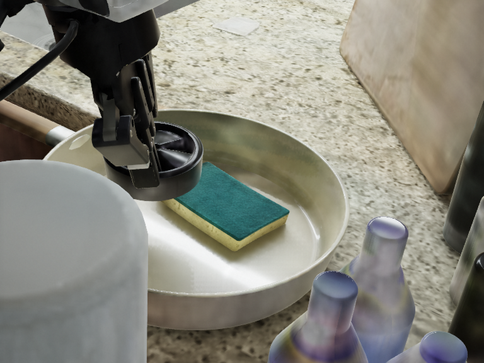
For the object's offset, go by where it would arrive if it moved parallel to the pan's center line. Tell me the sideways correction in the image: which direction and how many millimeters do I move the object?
Right, 36.3 mm
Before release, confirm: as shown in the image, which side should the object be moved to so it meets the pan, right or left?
Right
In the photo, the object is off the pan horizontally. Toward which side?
The left side
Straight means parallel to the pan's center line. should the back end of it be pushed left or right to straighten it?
right
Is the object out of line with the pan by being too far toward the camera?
No
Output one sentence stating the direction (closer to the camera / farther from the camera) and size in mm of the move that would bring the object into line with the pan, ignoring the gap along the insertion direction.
Move it 3.6 mm closer to the camera.
